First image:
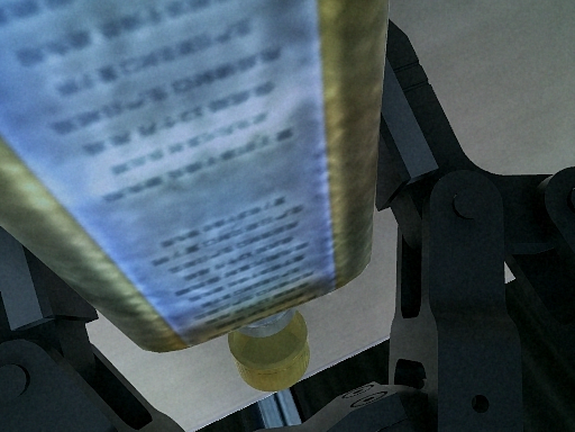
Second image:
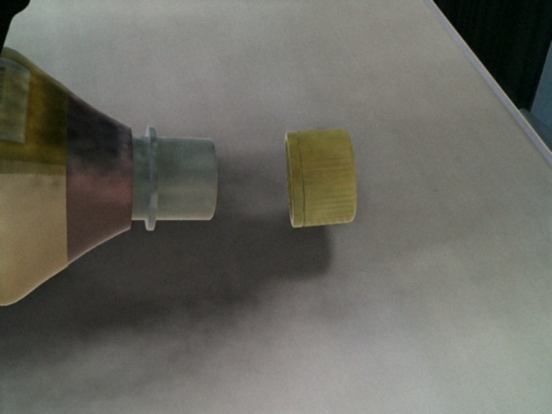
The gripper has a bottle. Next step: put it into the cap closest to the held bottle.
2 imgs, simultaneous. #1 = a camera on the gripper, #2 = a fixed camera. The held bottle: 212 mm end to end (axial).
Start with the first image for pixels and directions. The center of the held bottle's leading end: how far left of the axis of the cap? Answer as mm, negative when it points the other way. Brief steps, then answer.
Leading end at (260, 301), cap at (267, 333)
Gap along the axis ≈ 24.4 mm
Pushed straight in, it lands at (269, 339)
Its miss has a component of 0.7 px right
Scale that way ≈ 2.66 px/mm
Offset = 0.7 / 2.66 = 0.3 mm
=> -0.3
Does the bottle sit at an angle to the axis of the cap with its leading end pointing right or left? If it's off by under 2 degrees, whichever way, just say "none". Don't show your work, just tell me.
right
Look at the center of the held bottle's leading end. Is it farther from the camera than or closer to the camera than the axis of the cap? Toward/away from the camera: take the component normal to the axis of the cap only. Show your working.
The first image: leading end at (260, 301), cap at (267, 333)
The second image: leading end at (211, 179), cap at (289, 179)
Let g be the gap along the axis, d the offset away from the first image's camera, and s the offset to the right in the first image
s ≈ 0.3 mm
In the first image it looks 10.7 mm out along the axis: 0.53 g + 0.84 d = 10.7
In the second image it looks 24.2 mm out along the axis: 1.0 g + 0.04 d + 0.03 s = 24.2
Solving: g = 24.3 mm, d = -2.6 mm
=> closer
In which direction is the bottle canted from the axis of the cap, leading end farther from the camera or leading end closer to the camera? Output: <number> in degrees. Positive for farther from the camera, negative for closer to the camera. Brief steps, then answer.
If it were straight, the bottle would be seen about 36° from end-on
It's seen about 24° from end-on
Its tail end leans 36 - 24 = 12° closer to the camera, so its leading end points farther from the camera
=> 12
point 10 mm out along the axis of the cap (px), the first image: (264, 318)
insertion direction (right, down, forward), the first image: [0.10, 0.69, 0.72]
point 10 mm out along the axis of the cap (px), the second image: (257, 182)
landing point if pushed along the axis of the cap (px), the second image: (288, 173)
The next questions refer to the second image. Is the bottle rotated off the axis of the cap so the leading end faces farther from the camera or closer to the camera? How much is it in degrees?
12 degrees farther
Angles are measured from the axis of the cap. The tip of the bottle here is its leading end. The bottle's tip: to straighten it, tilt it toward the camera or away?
Toward, by 12°.
